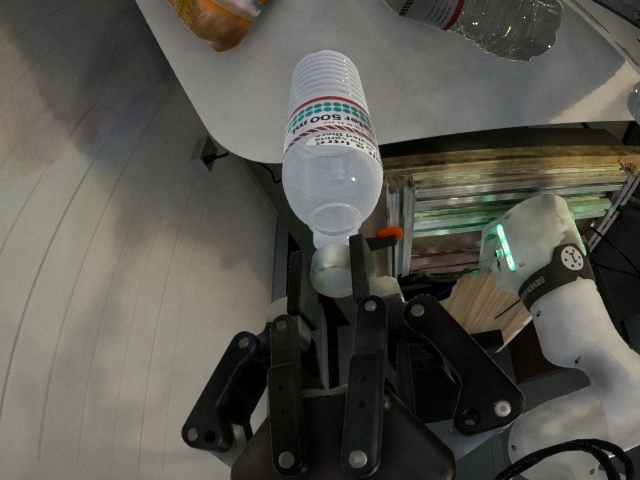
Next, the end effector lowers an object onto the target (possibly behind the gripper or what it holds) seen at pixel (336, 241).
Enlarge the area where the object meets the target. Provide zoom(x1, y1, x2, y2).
zoom(270, 210, 370, 310)
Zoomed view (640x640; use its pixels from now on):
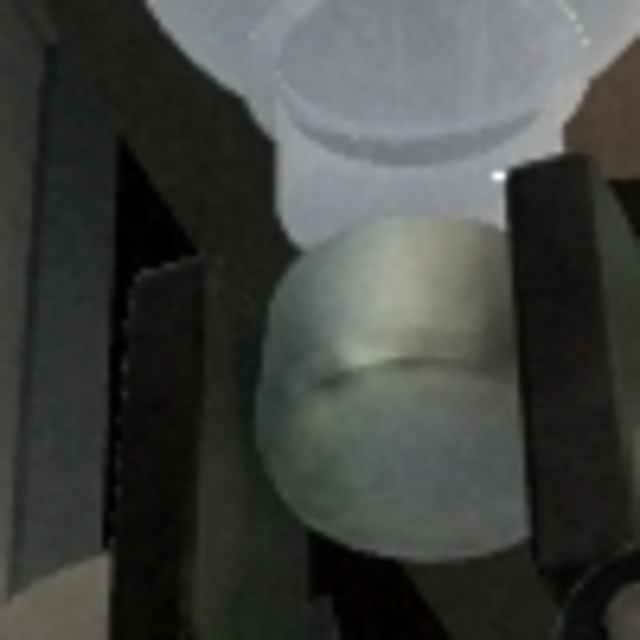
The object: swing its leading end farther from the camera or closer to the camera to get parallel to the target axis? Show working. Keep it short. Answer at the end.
Leading end at (431, 335)
10 mm back along its center line: (428, 426)
If it were straight, that would be at (437, 442)
The difference has a component of 13.5 px closer to the camera
At about 6.02 px/mm, that's 13.5 / 6.02 = 2.2 mm
Its rear end leans asin(2.2 / 10) = 13° that way, so its leading end points farther from the camera
Answer: Closer
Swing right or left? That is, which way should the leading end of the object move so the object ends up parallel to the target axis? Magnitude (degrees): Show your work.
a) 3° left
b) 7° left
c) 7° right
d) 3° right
Leading end at (431, 335)
10 mm back along its center line: (428, 426)
If it were straight, that would be at (437, 442)
The difference has a component of 8.1 px left
At about 12.58 px/mm, that's 8.1 / 12.58 = 0.6 mm
Its rear end leans asin(0.6 / 10) = 3° that way, so its leading end points right
Answer: a
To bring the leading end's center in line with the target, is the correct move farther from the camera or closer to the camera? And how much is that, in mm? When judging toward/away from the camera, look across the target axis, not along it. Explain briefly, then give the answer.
Leading end at (431, 335), target at (423, 203)
Gap along the axis ≈ 9.3 mm
Pushed straight on, it lands at (425, 242)
Its miss has a component of 38.7 px farther from the camera
Scale that way ≈ 6.75 px/mm
Offset = 38.7 / 6.75 = 5.7 mm
Answer: Closer, 5.7 mm
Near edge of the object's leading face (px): (426, 213)
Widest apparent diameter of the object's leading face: 327 px
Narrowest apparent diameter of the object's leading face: 229 px
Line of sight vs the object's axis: 46°
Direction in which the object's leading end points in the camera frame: [0.06, -0.67, 0.74]
